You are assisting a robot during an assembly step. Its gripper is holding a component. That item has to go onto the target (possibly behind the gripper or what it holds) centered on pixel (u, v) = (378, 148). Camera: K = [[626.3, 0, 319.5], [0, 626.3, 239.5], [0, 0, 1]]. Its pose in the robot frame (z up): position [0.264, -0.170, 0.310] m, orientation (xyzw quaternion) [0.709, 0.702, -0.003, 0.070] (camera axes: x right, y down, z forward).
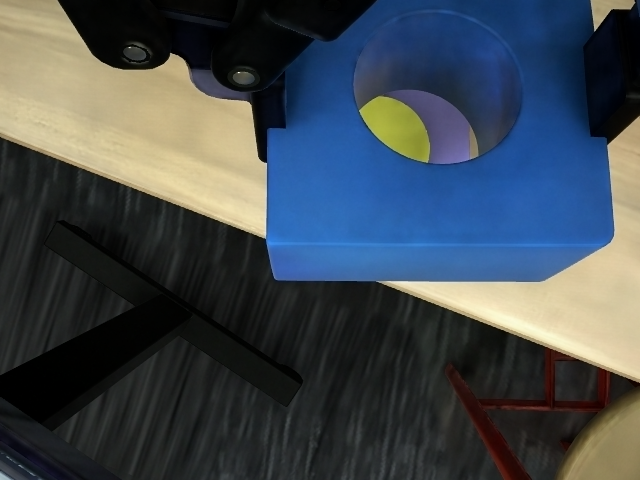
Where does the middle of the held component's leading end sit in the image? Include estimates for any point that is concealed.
(409,150)
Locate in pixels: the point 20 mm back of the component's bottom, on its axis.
(422,119)
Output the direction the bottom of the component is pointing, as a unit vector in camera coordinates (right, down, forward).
[-0.03, 0.25, 0.97]
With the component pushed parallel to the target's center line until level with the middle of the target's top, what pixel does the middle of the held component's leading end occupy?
(404,157)
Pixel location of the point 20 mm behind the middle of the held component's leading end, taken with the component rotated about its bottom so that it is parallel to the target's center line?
(412,146)
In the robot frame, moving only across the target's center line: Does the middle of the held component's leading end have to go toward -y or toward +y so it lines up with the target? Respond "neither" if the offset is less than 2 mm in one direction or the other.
-y
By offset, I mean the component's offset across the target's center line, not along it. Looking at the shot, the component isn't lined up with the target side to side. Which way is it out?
Right
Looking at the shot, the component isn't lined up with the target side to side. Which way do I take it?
Left
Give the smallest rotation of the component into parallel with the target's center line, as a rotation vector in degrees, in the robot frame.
[8, 20, 0]
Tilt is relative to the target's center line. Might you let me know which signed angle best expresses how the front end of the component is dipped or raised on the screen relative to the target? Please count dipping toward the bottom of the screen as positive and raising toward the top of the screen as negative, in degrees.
+20°
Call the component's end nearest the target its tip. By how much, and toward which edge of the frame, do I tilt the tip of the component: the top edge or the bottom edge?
20° toward the top edge
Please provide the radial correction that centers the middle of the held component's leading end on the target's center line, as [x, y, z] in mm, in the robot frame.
[-3.5, -9.3, 0.0]
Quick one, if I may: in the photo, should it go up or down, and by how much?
Up, 3.4 mm
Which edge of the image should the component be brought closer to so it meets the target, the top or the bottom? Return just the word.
top
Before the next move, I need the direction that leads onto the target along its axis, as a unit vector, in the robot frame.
[0.00, 0.00, -1.00]
